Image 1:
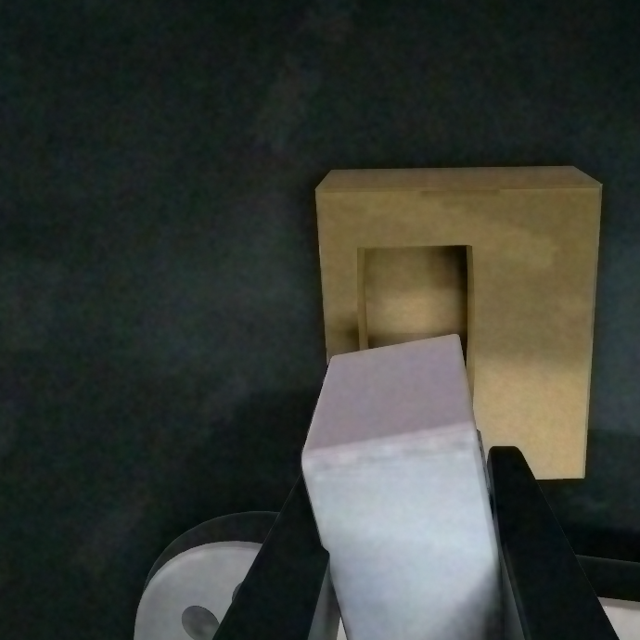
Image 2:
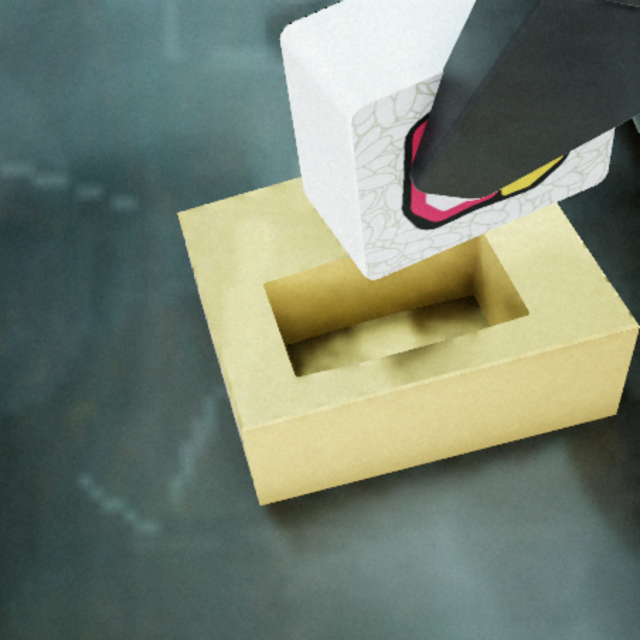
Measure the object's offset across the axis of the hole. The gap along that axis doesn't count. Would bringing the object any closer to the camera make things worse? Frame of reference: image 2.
No
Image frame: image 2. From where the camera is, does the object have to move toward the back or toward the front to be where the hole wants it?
front
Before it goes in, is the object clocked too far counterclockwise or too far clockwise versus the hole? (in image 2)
counterclockwise
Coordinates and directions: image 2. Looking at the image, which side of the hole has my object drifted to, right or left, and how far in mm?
Right, 8.7 mm
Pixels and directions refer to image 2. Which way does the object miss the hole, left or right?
right
